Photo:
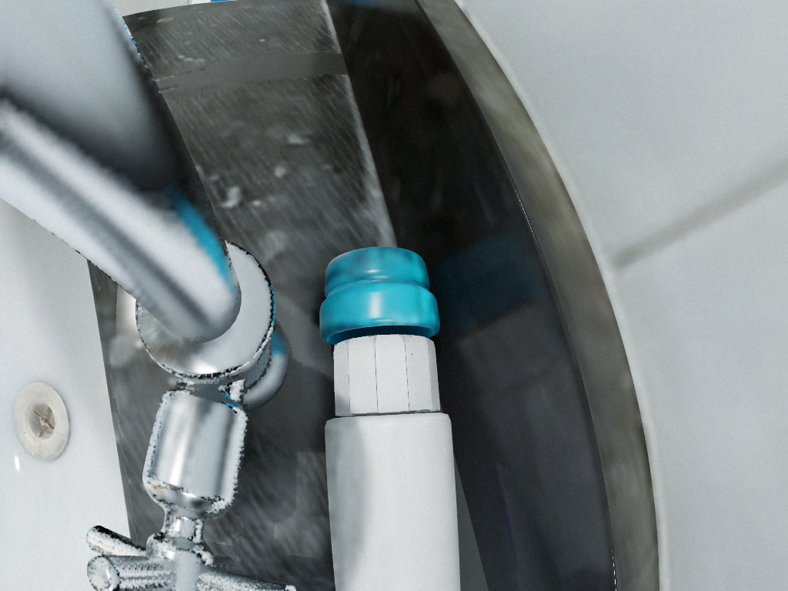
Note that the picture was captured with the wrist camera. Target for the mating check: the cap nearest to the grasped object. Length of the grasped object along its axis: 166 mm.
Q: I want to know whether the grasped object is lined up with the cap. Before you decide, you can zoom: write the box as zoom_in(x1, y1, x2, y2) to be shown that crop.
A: zoom_in(180, 171, 600, 591)
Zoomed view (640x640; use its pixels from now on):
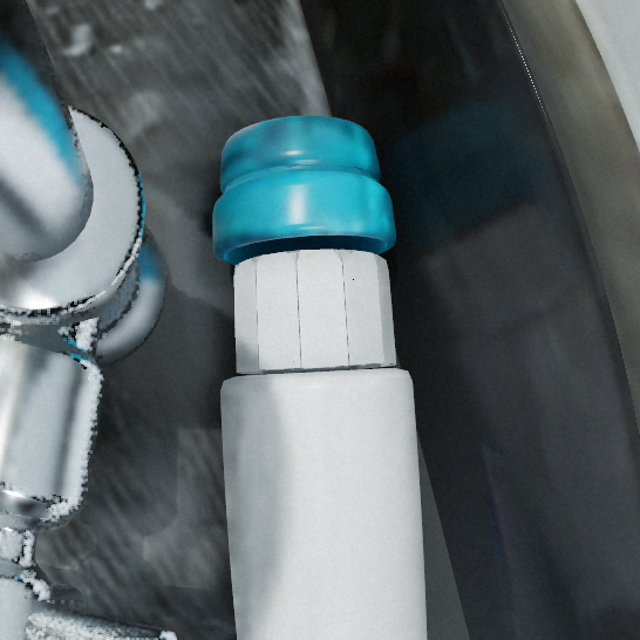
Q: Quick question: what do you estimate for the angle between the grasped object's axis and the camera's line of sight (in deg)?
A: 77.6°
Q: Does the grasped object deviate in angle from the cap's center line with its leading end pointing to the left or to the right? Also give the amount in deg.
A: Right, 1.3°
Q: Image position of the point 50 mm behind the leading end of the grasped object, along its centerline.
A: (323, 498)
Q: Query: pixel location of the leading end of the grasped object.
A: (310, 267)
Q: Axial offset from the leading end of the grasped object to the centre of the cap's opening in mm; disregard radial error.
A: 2.7 mm
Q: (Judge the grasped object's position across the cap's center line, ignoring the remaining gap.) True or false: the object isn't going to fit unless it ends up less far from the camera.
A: True
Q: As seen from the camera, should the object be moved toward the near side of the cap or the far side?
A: near
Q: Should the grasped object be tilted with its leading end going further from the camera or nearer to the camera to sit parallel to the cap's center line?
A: Nearer
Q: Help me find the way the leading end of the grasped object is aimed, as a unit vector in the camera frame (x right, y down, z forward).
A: [-0.06, -0.94, 0.35]
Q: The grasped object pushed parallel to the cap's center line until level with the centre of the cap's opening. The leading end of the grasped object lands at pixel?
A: (309, 255)
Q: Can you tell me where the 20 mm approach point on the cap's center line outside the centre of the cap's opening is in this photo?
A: (312, 347)
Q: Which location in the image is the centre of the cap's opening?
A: (305, 253)
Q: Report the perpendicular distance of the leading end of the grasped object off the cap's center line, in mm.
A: 2.7 mm
